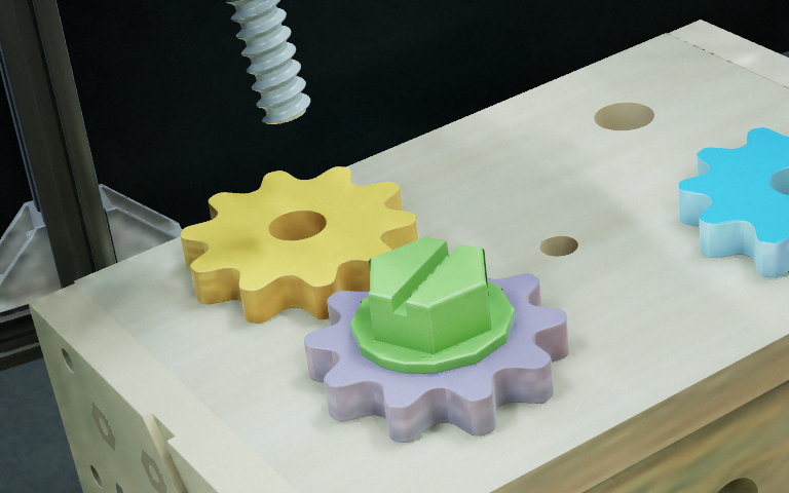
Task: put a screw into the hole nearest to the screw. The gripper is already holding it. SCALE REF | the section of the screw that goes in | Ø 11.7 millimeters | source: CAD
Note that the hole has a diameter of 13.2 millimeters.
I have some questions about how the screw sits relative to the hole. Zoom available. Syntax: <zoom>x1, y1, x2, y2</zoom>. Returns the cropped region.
<zoom>20, 0, 460, 440</zoom>
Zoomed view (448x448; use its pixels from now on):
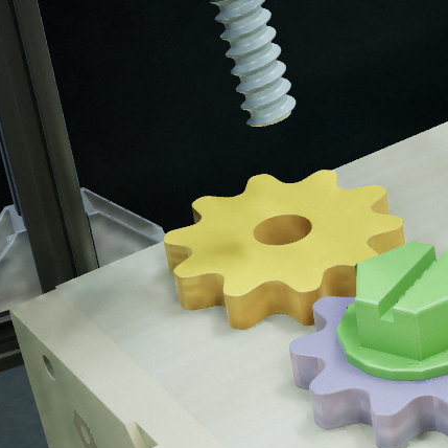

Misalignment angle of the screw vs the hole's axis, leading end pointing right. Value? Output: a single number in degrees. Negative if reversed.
+7

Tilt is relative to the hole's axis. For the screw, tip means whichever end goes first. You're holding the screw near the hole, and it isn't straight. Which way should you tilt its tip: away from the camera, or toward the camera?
away

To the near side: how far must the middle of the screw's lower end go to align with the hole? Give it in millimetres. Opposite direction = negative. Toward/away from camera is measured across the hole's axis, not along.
-3.1
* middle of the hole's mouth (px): (282, 229)
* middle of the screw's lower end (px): (271, 119)
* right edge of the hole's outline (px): (311, 224)
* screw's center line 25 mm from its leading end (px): (239, 10)
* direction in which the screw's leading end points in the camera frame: [0.24, 0.89, 0.38]
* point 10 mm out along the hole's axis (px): (276, 190)
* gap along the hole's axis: 29.3 mm
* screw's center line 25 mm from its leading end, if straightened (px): (255, 13)
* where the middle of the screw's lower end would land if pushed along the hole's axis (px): (289, 235)
